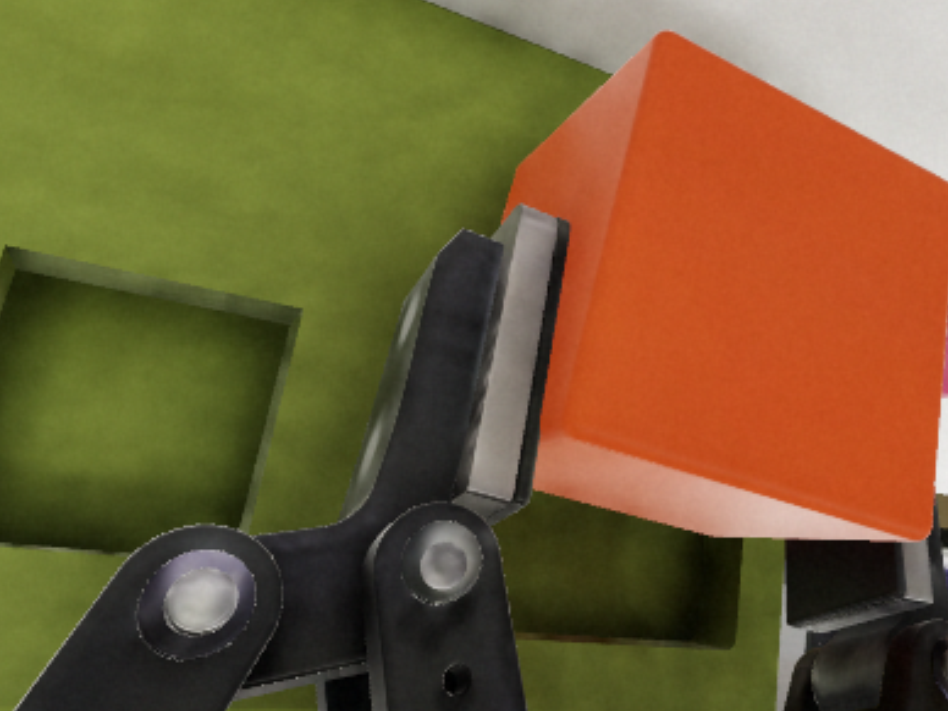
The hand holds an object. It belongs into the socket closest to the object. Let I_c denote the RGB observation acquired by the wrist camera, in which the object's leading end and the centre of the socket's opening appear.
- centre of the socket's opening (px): (624, 483)
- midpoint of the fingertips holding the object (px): (696, 295)
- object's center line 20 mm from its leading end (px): (677, 329)
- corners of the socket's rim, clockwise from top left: (507, 306), (755, 366), (735, 650), (451, 636)
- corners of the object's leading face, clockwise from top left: (516, 162), (760, 267), (715, 537), (427, 463)
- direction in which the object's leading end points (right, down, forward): [-0.52, 0.24, 0.82]
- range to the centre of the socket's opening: 15.5 cm
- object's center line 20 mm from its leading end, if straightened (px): (678, 331)
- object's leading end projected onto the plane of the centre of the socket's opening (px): (593, 360)

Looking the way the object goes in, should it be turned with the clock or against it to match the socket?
Against it

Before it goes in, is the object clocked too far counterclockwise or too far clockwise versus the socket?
clockwise

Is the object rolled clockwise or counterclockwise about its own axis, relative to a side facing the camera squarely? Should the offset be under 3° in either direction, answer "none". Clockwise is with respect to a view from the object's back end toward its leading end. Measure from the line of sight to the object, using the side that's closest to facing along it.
clockwise
